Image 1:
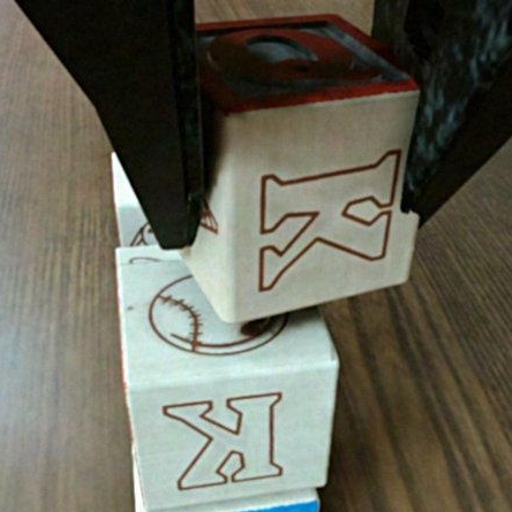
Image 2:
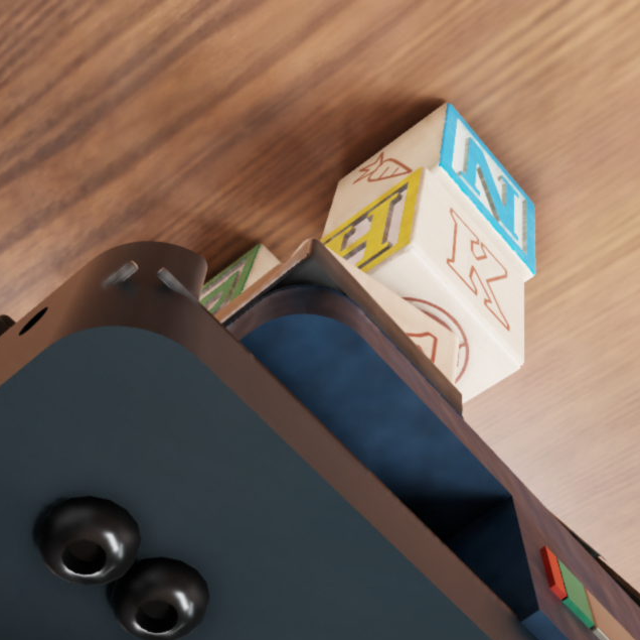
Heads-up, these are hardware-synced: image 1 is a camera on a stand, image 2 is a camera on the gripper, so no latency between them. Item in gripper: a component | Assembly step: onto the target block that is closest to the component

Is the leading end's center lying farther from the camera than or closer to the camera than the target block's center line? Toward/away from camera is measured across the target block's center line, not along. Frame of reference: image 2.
closer
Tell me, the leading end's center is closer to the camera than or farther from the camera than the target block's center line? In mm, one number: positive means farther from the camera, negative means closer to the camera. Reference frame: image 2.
-2.4
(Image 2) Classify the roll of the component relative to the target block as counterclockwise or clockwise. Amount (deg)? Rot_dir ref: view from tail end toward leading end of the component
13 degrees counterclockwise
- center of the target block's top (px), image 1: [220, 306]
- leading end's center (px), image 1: [279, 251]
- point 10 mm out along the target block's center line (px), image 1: [219, 251]
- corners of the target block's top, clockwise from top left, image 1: [114, 260], [298, 246], [342, 359], [121, 384]
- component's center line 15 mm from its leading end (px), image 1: [283, 161]
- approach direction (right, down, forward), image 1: [-0.07, 0.74, 0.67]
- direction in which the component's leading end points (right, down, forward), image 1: [-0.08, 0.75, 0.66]
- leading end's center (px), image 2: [335, 347]
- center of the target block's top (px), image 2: [401, 351]
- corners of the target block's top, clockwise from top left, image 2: [276, 335], [410, 241], [526, 367], [393, 449]
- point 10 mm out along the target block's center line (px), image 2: [396, 386]
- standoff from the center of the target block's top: 5.8 mm
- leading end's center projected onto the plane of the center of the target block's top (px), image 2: [339, 327]
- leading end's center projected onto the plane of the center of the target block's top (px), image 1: [278, 281]
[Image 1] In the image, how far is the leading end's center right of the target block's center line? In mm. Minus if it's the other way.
9.0
